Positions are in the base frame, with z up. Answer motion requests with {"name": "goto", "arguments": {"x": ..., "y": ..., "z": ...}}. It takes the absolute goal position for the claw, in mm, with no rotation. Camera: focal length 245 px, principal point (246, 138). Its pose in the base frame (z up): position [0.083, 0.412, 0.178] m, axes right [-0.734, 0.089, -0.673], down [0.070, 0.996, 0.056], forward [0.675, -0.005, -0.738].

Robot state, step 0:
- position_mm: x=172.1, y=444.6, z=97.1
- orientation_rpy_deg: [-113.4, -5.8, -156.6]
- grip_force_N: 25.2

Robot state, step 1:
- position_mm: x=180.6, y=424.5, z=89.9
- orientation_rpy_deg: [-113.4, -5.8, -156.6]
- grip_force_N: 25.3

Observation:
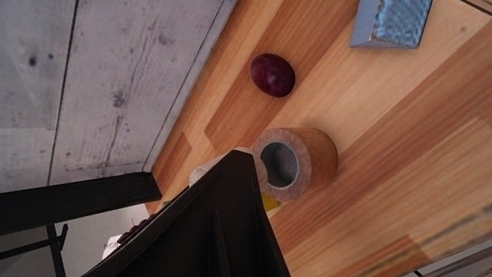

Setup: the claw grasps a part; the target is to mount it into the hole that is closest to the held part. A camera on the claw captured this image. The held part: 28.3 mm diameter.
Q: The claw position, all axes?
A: x=180.6, y=424.5, z=89.9

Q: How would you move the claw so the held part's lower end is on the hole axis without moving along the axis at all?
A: {"name": "goto", "arguments": {"x": 181.1, "y": 425.3, "z": 89.9}}

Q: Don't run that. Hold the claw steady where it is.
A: {"name": "goto", "arguments": {"x": 180.6, "y": 424.5, "z": 89.9}}

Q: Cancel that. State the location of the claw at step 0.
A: x=172.1, y=444.6, z=97.1
